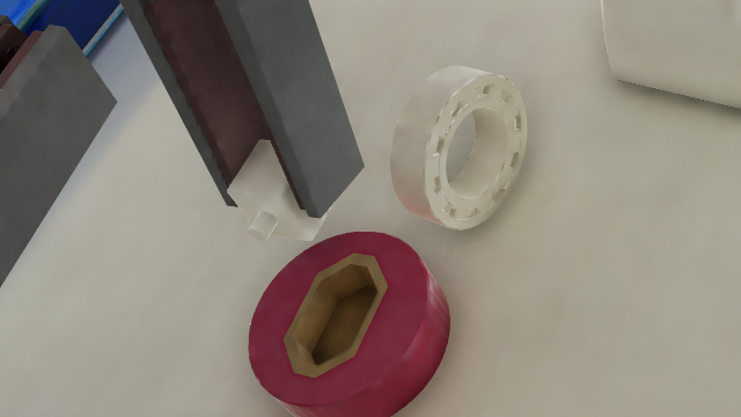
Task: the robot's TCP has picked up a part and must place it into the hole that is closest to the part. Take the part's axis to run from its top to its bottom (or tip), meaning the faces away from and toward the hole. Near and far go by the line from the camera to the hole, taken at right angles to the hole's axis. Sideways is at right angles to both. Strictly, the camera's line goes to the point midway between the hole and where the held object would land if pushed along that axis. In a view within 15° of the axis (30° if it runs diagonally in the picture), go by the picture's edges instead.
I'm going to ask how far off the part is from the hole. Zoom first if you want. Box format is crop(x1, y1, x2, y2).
crop(190, 57, 550, 417)
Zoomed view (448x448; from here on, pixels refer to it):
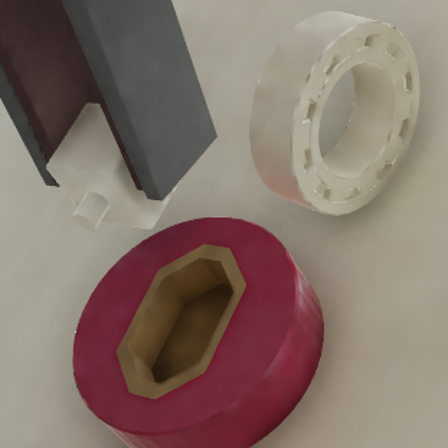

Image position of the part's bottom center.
(138, 193)

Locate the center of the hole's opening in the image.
(180, 318)

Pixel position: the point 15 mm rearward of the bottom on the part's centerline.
(103, 144)

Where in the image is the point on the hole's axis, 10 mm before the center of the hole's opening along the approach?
(158, 293)

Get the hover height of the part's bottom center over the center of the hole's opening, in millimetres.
26 mm

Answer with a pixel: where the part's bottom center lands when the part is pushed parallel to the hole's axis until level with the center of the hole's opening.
(195, 263)

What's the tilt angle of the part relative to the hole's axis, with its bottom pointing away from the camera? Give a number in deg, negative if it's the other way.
-1.7

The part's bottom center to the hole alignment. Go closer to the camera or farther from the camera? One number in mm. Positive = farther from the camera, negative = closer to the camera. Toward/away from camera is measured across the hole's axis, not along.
-10

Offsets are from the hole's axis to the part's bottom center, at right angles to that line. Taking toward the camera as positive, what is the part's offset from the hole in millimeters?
-10 mm

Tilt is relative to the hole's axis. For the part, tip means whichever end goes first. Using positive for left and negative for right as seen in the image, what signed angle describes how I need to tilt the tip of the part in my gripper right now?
-2.3°

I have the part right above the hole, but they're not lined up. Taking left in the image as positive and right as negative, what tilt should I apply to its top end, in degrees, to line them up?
2.3°

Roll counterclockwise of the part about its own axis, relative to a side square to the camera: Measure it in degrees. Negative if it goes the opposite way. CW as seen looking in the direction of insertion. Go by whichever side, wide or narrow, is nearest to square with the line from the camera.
+34.2

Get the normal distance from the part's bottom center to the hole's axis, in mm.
14 mm
